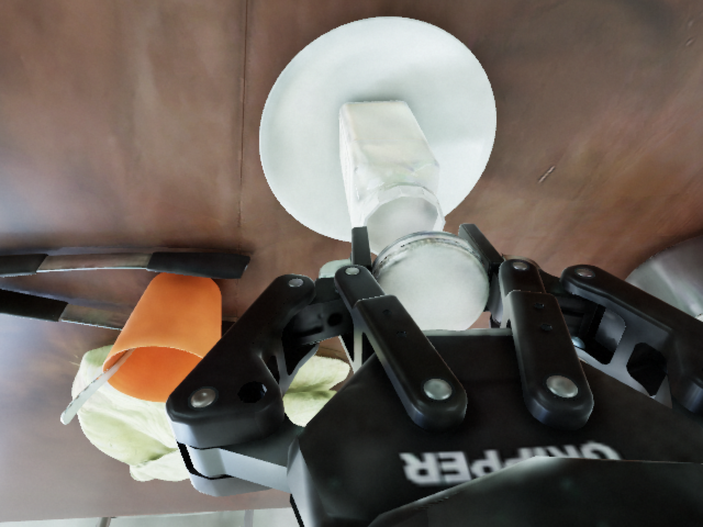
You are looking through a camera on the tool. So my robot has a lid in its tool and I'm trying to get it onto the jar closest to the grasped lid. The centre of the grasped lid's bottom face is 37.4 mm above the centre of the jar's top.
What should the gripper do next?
Tilt the lid's tail end 16° away from the viewer, pivoting on its leading end. Shift the lid 2 mm to the left and 3 mm away from the viewer. Then push it straight on.

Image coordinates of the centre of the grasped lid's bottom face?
(425, 283)

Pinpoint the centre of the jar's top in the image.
(403, 229)

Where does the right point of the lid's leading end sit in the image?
(483, 265)

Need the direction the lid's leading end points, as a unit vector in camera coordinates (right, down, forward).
[-0.01, -0.48, 0.88]

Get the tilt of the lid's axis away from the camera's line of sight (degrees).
34

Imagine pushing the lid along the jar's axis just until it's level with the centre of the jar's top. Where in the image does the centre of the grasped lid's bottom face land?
(405, 223)
